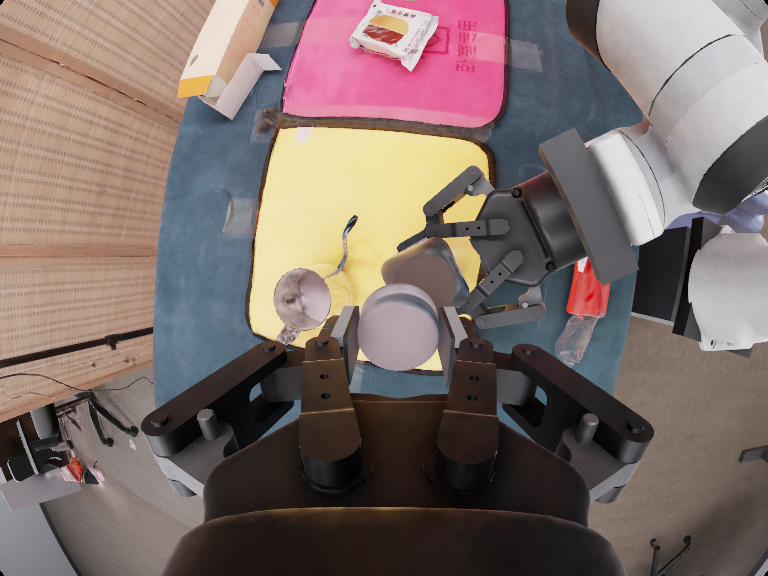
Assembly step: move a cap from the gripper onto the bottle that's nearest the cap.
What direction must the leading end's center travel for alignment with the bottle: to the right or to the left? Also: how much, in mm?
Right, 13.1 mm

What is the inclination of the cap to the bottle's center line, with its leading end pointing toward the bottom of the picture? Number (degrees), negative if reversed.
-20

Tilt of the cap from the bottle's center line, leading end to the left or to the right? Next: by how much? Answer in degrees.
Left, 5°

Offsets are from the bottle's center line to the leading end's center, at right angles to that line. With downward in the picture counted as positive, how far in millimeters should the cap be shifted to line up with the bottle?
-15.7 mm

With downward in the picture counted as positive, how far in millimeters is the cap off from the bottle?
+15.7 mm
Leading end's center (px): [398, 318]
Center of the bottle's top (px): [425, 286]
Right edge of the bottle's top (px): [455, 287]
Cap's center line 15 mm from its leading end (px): [398, 333]
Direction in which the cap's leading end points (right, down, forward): [0.05, -0.40, 0.91]
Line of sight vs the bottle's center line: 3°

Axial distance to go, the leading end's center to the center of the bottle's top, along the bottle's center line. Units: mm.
Can't tell exactly when looking along the axis: roughly 0 to 16 mm. A side view would settle it.
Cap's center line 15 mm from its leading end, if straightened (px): [395, 322]
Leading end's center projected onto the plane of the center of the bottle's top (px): [400, 316]
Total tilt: 21°
